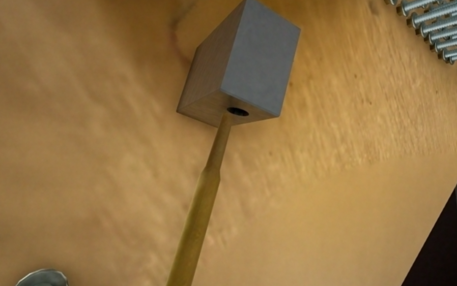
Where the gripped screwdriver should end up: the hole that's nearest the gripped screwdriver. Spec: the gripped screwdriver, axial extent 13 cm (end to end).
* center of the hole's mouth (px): (237,111)
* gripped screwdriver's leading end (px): (228,115)
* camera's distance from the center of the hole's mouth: 8.1 cm
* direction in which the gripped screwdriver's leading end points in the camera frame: [0.27, -0.92, 0.27]
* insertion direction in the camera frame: [0.27, -0.94, 0.19]
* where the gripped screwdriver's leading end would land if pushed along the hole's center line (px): (229,109)
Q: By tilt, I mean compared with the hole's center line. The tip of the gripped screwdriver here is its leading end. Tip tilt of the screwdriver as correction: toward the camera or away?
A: As correction, the tip should be tilted 5° toward the camera.
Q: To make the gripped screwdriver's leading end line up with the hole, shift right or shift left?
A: right
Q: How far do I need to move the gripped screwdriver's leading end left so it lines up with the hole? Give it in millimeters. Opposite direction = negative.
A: -2.6
